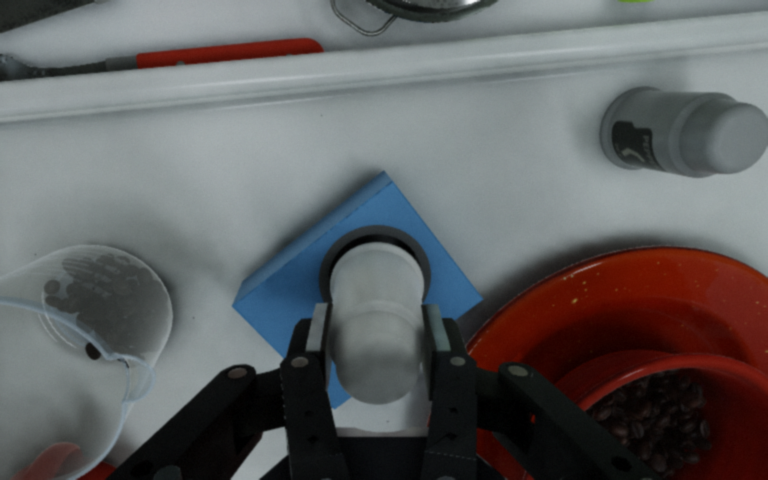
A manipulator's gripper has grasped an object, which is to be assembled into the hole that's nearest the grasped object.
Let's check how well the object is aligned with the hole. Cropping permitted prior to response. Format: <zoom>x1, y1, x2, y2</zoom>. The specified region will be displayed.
<zoom>250, 220, 470, 440</zoom>
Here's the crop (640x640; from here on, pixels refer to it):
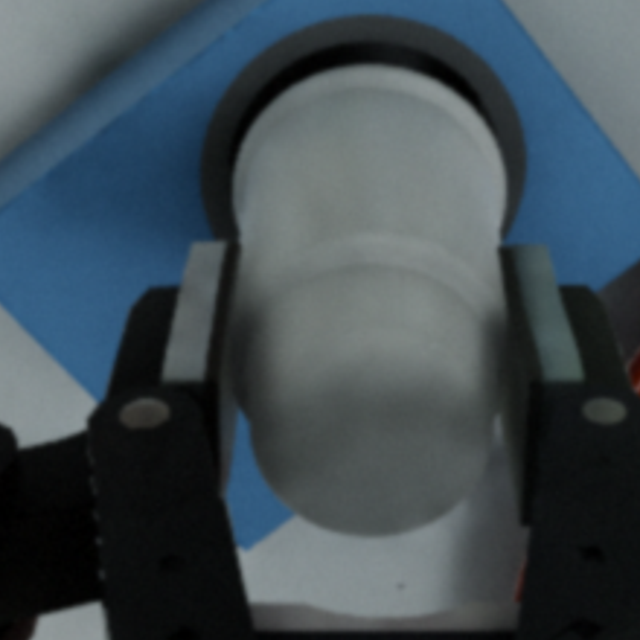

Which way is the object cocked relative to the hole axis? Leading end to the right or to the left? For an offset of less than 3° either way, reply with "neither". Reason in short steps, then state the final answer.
Leading end at (369, 188)
50 mm back along its center line: (371, 354)
If it were straight, that would be at (409, 330)
The difference has a component of 43.9 px to the left
At about 7.62 px/mm, that's 43.9 / 7.62 = 5.8 mm
Its tail end leans asin(5.8 / 50) = 7° that way, so its leading end points to the right
Answer: right

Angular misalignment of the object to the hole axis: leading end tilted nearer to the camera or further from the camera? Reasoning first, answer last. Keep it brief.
Leading end at (369, 188)
50 mm back along its center line: (371, 354)
If it were straight, that would be at (409, 330)
The difference has a component of 13.5 px further from the camera
At about 6.79 px/mm, that's 13.5 / 6.79 = 2.0 mm
Its tail end leans asin(2.0 / 50) = 2° that way, so its leading end points nearer to the camera
Answer: nearer

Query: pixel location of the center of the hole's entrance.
(365, 173)

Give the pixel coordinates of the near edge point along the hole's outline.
(329, 46)

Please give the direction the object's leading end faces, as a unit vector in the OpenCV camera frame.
[-0.02, -0.35, 0.94]

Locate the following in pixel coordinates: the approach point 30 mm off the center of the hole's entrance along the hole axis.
(386, 246)

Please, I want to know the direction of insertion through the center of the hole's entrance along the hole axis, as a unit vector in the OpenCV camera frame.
[-0.12, -0.28, 0.95]

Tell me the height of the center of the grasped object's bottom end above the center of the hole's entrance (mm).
5.3

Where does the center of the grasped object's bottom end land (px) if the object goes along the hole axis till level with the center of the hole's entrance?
(366, 177)

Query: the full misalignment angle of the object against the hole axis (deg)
7
